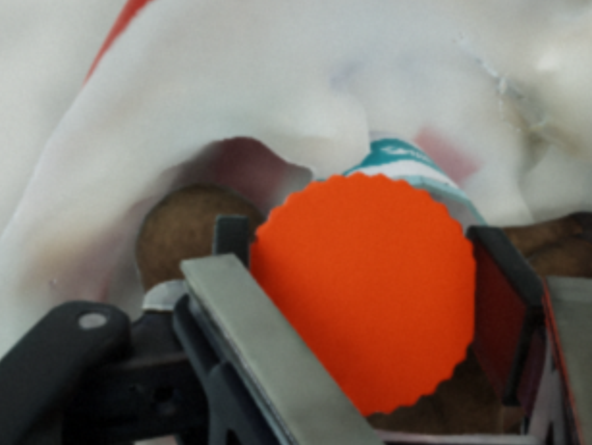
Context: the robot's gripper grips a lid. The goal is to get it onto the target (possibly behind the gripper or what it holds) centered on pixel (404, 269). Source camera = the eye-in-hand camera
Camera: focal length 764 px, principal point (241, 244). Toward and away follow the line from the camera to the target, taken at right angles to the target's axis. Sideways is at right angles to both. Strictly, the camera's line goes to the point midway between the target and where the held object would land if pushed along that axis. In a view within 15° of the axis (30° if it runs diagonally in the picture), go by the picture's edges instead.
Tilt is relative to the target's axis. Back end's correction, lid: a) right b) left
b

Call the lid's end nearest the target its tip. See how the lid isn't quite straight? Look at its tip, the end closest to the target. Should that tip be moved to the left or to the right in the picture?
Right

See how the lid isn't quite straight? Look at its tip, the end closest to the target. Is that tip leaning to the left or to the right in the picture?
Left

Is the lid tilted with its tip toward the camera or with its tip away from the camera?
It's tilted 26° with its tip away from the camera.

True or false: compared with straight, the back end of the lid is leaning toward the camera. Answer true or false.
true

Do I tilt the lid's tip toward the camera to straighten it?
Yes.

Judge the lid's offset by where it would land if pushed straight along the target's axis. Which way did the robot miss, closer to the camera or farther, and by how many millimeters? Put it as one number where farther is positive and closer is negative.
-10.5 mm

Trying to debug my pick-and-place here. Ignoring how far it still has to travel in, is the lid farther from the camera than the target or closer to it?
Closer

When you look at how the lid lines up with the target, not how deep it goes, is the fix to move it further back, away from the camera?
Yes

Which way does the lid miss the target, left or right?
left

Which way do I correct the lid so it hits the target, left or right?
right

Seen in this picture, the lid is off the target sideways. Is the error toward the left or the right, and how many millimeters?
Toward the left, 12.3 mm
